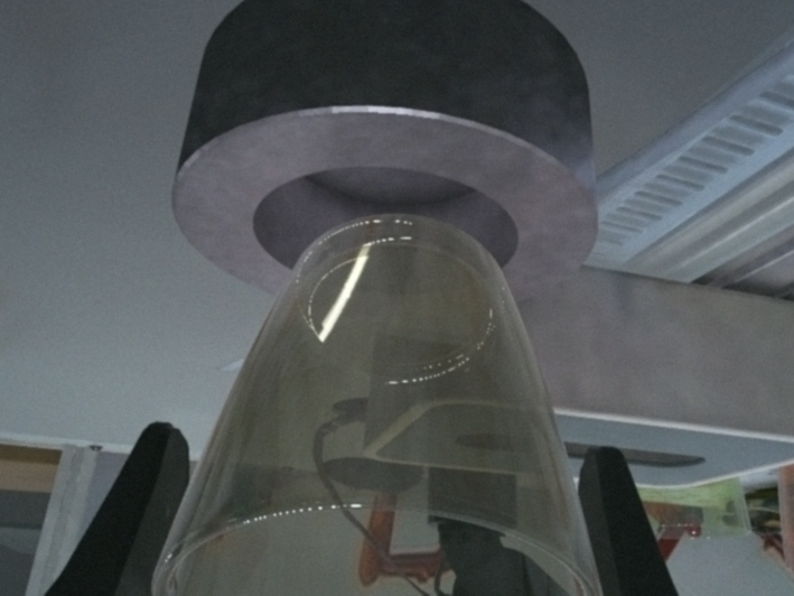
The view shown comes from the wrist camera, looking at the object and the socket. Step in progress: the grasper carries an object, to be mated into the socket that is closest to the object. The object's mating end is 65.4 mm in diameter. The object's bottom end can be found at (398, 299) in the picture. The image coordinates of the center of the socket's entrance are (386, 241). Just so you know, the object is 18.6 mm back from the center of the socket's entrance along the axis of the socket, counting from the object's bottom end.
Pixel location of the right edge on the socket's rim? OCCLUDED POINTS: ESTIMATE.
(516, 250)

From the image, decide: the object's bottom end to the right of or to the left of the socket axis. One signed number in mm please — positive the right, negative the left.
+4.3

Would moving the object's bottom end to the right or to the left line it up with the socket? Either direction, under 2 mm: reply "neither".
Left

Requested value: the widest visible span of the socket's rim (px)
266 px

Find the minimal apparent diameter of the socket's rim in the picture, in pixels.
126 px

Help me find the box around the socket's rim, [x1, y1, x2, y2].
[252, 166, 517, 294]

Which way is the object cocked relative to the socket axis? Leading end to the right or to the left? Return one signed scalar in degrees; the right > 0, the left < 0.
+1

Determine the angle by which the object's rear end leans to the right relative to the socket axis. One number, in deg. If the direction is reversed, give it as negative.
-1

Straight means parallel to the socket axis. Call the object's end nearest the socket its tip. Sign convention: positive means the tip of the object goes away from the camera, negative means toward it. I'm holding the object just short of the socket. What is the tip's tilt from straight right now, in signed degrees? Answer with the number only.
24

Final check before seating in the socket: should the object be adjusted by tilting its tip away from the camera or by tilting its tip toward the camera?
It should be adjusted by tilting its tip 24° toward the camera.

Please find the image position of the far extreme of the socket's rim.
(383, 294)

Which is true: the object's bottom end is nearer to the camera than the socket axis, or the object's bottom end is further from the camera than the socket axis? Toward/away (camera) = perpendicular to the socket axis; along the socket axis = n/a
Nearer

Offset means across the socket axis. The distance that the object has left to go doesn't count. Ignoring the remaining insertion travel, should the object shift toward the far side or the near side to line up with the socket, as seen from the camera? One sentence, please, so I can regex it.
It should shift toward the far side.

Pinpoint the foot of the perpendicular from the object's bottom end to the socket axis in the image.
(381, 305)

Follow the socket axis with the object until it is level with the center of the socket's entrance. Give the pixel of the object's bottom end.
(402, 234)

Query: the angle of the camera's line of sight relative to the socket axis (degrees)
62°

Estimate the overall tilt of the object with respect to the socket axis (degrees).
24°
